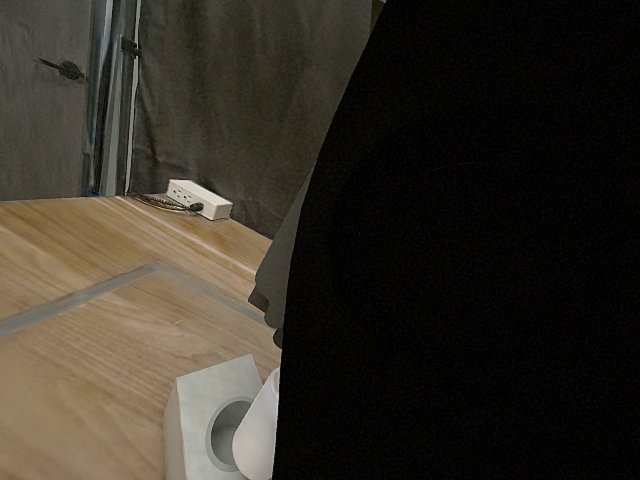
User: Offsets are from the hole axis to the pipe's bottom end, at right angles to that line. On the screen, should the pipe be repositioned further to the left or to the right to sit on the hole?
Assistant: It should be repositioned further to the left.
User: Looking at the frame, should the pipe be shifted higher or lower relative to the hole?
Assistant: Higher
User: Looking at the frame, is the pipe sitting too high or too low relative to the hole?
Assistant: Too low
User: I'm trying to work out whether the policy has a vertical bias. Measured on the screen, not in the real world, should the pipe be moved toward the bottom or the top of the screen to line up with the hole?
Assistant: Top
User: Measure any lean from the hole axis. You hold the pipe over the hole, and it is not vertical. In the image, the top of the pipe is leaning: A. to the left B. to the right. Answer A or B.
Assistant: B
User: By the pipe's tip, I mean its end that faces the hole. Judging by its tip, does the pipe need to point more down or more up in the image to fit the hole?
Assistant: up
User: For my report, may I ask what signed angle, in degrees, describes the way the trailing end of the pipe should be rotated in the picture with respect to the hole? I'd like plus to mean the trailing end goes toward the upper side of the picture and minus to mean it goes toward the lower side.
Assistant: -21°
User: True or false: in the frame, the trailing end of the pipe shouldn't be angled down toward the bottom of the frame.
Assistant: False
